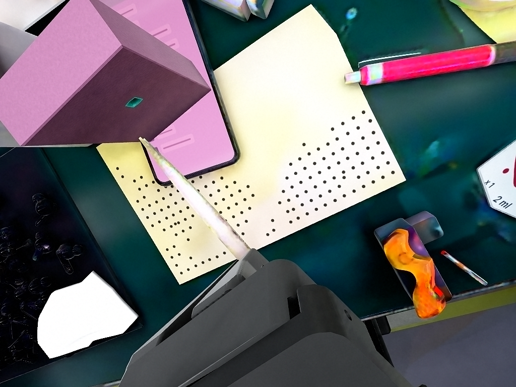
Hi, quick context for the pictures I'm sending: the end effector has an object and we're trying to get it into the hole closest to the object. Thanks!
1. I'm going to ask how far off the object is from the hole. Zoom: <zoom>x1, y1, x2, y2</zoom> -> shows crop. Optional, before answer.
<zoom>70, 90, 190, 210</zoom>
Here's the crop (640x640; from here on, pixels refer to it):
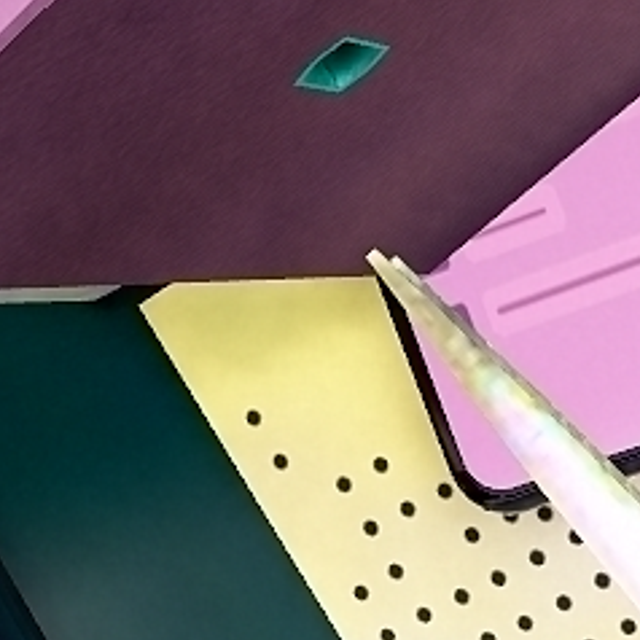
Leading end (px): (381, 255)
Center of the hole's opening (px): (342, 65)
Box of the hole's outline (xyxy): [301, 41, 382, 88]
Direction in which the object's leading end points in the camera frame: [-0.65, -0.76, -0.06]
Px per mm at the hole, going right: 9.9
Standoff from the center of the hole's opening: 17 mm
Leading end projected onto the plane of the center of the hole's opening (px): (280, 118)
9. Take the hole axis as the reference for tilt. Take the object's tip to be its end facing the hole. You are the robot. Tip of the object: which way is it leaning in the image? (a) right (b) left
b
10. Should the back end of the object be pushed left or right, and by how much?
Left, 4.9°
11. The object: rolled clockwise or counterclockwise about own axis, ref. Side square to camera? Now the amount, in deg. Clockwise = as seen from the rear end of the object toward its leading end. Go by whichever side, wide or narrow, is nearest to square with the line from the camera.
Counterclockwise, 12.2°
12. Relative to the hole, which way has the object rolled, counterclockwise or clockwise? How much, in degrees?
Clockwise, 12.5°
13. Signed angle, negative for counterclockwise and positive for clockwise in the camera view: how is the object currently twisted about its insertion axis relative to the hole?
12.5°
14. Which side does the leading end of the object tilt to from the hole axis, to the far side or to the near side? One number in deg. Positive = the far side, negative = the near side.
1.4
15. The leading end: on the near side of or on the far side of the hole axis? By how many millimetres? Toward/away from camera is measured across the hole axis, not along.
Far side, 3 mm
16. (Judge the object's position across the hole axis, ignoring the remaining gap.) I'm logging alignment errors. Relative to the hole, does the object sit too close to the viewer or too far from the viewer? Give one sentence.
It sits too far from the viewer.
